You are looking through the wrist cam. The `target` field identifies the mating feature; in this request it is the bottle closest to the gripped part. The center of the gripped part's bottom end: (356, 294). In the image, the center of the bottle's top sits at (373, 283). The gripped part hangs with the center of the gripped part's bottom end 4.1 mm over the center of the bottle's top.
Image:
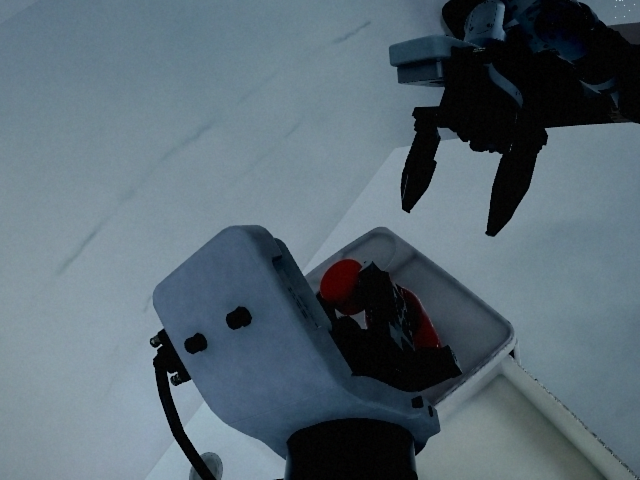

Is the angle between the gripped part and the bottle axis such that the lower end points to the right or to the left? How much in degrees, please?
Right, 7°
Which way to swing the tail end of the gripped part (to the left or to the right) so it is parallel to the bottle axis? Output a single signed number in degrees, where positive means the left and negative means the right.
-7
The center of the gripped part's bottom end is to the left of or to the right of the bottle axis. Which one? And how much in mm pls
Left, 13.1 mm
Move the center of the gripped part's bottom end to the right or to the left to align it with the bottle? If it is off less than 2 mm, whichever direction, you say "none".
Right
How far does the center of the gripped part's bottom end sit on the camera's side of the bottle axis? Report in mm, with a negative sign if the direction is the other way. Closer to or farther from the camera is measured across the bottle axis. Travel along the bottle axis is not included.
3.8
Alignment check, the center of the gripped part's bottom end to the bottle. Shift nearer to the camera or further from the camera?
Further
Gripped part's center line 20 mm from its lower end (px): (338, 277)
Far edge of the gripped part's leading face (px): (347, 281)
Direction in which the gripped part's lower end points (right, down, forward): [0.60, 0.61, 0.52]
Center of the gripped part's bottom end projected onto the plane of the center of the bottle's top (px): (358, 298)
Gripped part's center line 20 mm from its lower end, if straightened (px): (341, 274)
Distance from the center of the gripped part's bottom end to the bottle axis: 13.7 mm
